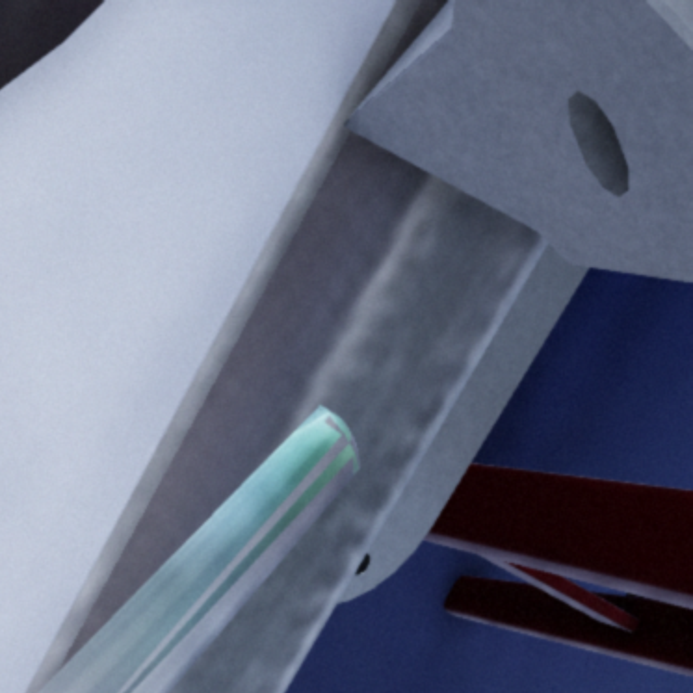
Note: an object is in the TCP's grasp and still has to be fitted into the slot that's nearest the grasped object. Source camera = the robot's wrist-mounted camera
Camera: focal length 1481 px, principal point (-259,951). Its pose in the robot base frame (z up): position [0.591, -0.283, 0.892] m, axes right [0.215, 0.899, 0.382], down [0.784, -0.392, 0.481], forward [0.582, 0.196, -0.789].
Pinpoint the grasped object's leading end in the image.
(345,431)

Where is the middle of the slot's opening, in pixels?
(599,145)

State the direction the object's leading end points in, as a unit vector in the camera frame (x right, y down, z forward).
[0.66, -0.74, -0.11]

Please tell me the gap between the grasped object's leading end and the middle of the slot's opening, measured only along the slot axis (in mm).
31

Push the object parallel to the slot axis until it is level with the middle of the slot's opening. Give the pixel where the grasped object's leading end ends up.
(625,116)

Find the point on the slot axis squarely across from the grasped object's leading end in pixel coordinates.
(331,447)

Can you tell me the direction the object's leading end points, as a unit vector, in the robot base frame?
[-0.50, 0.87, -0.02]

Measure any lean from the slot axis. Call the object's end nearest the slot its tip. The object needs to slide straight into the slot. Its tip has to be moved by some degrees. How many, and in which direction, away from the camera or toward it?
2 degrees, toward the camera.

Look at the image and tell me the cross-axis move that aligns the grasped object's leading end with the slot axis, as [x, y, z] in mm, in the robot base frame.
[2.7, 1.7, -3.6]

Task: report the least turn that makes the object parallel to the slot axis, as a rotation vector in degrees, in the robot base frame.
[1, 0, 2]

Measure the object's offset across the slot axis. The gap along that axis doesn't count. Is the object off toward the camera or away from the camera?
toward the camera

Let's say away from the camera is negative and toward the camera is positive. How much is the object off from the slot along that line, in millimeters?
+5 mm
